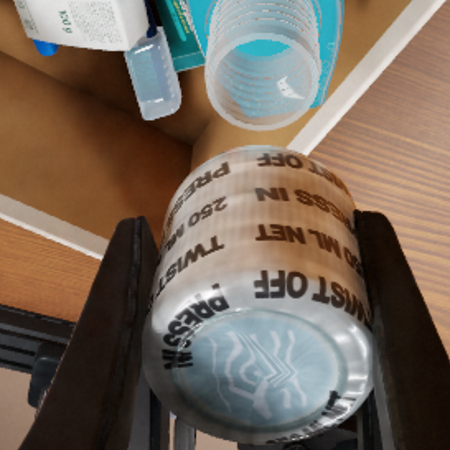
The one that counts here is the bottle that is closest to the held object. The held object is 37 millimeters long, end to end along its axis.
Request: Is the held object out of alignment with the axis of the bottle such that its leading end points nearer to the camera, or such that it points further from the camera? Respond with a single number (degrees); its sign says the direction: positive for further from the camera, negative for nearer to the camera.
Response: 11
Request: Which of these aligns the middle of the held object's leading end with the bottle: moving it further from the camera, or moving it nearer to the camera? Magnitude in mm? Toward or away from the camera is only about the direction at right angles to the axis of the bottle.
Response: nearer, 3.2 mm
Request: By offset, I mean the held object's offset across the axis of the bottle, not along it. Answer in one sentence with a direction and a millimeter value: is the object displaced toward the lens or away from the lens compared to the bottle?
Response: It is displaced 3.2 mm away from the lens.
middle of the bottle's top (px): (262, 85)
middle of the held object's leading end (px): (260, 222)
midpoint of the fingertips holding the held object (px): (260, 238)
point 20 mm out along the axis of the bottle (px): (261, 144)
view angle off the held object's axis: 33°
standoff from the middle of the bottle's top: 37.9 mm
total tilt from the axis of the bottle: 11°
